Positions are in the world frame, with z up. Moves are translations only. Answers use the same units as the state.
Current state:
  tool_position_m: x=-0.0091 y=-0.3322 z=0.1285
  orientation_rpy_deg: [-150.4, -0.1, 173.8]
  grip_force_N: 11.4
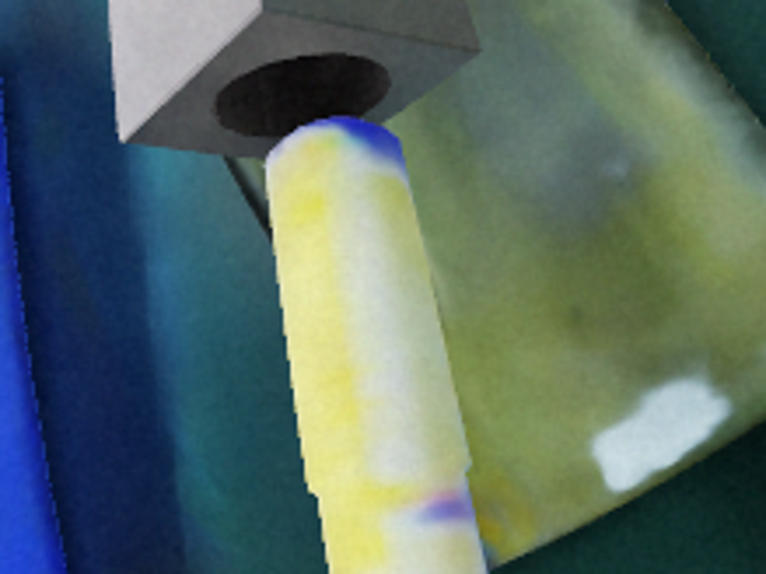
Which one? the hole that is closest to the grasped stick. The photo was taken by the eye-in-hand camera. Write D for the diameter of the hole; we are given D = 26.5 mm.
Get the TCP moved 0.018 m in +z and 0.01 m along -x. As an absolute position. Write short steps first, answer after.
Now at x=-0.0091 y=-0.3322 z=0.1285
Move by x=-0.0100 y=0.0000 z=0.0180
x: -0.0091 - 0.0100 = -0.0191
y: -0.3322 + 0.0000 = -0.3322
z: 0.1285 + 0.0180 = 0.1465
Final answer: x=-0.0191 y=-0.3322 z=0.1465
